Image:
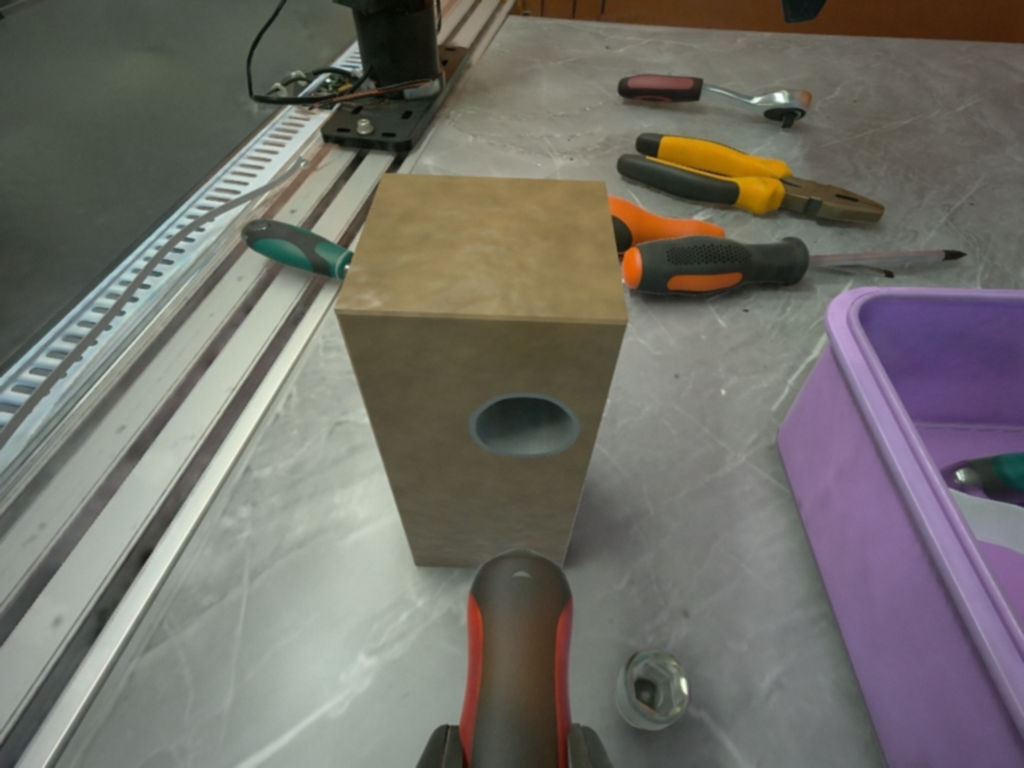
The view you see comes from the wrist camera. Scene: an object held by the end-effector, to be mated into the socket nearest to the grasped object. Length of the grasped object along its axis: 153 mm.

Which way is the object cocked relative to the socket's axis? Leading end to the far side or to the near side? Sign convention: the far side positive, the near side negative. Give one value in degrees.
-5

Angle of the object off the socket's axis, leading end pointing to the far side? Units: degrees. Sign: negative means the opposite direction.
-5

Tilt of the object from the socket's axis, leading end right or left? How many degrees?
1° right

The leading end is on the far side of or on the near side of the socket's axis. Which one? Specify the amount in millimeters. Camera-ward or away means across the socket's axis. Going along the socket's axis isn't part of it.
2 mm to the far side

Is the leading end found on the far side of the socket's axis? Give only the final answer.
yes
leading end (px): (522, 555)
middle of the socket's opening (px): (524, 428)
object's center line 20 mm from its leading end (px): (517, 668)
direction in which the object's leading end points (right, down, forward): [0.05, -0.83, 0.56]
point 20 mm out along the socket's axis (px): (523, 508)

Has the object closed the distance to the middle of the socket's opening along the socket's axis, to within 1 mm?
no
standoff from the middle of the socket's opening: 29 mm
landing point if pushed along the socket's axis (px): (523, 434)
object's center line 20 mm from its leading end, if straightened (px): (520, 667)
